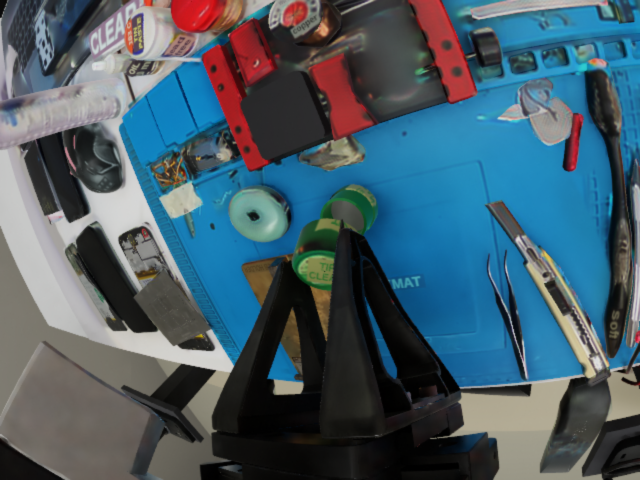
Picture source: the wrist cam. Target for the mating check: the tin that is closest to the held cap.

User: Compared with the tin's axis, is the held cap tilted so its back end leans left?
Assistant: No

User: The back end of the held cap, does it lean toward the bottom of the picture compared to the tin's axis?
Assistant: Yes

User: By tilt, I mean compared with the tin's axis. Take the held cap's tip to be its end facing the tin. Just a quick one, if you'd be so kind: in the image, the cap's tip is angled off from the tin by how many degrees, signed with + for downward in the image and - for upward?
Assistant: -16°

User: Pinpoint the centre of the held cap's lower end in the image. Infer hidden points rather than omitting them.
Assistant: (331, 243)

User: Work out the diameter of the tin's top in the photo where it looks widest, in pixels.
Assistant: 49 px

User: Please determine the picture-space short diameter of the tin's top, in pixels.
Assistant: 42 px

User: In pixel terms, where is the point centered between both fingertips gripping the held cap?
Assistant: (319, 250)

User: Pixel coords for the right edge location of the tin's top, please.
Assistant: (366, 225)

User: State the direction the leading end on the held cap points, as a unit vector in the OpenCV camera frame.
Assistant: [0.18, -0.69, 0.70]

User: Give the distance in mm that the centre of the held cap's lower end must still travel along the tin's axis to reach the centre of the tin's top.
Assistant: 26.6 mm

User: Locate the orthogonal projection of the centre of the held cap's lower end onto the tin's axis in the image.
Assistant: (323, 243)

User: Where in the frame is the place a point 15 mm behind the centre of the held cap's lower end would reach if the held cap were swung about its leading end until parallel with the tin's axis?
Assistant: (318, 259)

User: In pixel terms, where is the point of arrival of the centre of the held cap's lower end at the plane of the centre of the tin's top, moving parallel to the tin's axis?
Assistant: (349, 221)

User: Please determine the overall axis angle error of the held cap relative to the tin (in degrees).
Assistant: 20 degrees
